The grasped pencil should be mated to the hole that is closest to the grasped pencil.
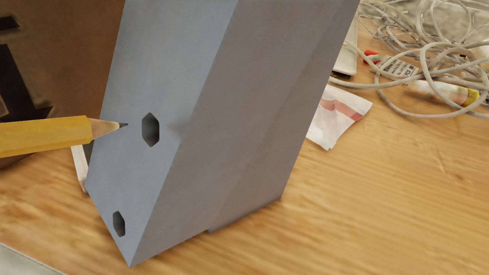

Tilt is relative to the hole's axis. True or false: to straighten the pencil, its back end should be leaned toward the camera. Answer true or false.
true
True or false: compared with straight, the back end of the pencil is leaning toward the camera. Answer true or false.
false
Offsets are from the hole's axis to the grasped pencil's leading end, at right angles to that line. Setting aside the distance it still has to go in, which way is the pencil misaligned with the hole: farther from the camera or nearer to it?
Nearer
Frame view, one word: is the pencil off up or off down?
up
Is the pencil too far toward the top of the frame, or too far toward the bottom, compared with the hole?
Too far toward the top
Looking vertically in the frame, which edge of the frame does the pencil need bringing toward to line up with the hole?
The bottom edge
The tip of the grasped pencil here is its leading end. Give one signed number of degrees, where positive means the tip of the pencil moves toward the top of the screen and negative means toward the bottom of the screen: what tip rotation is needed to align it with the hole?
-3
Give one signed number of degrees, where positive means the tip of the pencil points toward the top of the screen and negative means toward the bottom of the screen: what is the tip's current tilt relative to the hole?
3
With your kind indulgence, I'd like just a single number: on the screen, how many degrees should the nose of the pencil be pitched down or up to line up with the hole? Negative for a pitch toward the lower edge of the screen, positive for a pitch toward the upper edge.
-3°
